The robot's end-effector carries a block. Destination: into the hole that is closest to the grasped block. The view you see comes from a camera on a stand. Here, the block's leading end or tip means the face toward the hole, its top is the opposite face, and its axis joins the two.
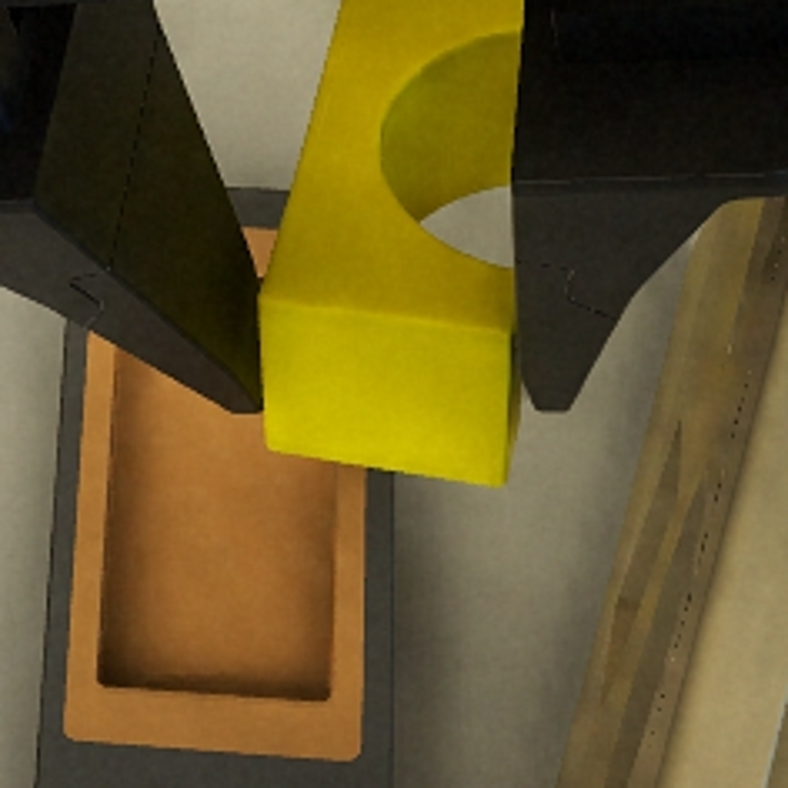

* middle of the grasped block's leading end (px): [428, 286]
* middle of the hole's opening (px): [221, 477]
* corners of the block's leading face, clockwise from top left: [359, 107], [580, 132], [507, 492], [264, 453]
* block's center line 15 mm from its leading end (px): [425, 210]
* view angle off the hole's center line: 18.7°
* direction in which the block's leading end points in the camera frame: [0.18, 0.69, 0.70]
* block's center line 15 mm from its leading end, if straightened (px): [438, 240]
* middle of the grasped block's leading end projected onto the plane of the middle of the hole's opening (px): [402, 405]
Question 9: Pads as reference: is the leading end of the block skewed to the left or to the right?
left
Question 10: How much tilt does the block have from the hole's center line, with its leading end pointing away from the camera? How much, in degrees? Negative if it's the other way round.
-16.4
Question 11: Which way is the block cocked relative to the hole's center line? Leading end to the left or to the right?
right
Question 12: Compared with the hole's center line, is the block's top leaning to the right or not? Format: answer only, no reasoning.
no
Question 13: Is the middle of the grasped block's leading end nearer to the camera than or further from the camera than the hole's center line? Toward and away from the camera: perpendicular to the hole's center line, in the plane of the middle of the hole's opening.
further
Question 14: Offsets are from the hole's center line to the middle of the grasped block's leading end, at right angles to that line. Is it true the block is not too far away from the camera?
No
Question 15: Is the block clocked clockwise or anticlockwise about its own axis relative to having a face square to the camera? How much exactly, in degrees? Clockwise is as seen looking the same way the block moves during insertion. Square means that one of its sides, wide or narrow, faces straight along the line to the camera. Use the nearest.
clockwise, 11.5°
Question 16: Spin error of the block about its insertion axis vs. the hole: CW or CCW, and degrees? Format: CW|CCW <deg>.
CW 10.5
